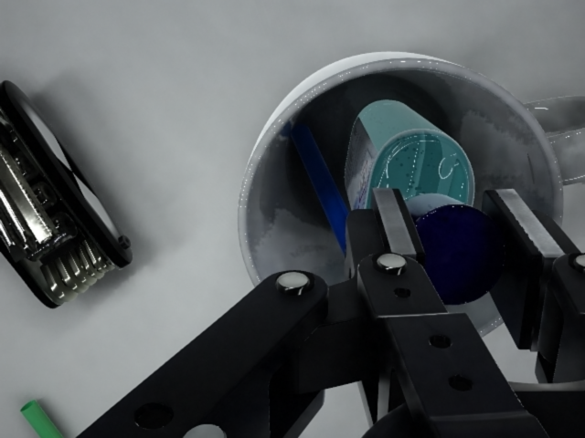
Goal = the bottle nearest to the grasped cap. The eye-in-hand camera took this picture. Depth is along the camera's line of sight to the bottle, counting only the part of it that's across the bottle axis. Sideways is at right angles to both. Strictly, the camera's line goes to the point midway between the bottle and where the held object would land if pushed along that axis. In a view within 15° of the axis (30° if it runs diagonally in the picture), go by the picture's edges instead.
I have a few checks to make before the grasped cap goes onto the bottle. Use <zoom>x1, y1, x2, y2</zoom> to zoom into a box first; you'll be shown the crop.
<zoom>340, 140, 540, 340</zoom>
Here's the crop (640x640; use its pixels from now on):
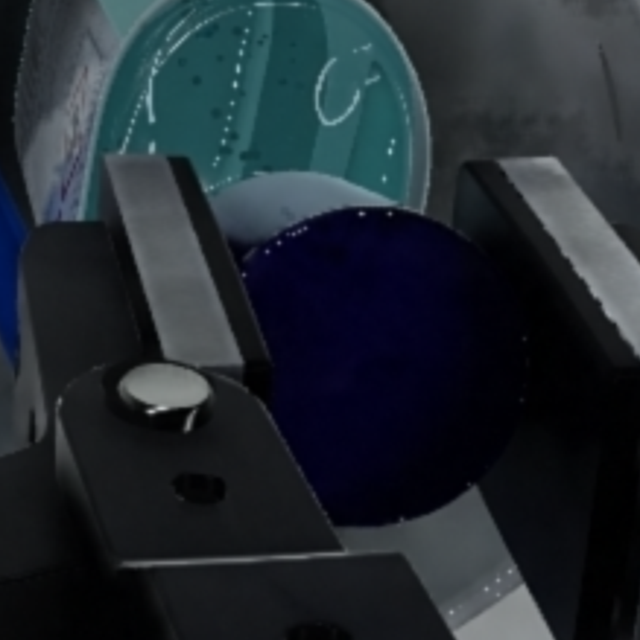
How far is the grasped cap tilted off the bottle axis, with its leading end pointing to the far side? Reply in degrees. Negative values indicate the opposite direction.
7
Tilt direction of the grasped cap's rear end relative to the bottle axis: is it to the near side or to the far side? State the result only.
near side
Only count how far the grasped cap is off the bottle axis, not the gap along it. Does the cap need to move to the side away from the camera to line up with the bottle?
Yes
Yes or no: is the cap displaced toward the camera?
Yes
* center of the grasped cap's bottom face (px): (289, 306)
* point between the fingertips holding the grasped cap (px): (302, 287)
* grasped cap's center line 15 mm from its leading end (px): (330, 340)
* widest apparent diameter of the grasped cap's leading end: 278 px
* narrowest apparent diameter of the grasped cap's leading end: 266 px
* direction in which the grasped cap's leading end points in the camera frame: [0.00, -0.14, 0.99]
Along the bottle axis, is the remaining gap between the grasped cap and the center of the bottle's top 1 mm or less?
no
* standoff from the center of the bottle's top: 17 mm
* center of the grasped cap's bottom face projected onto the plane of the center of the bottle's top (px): (253, 246)
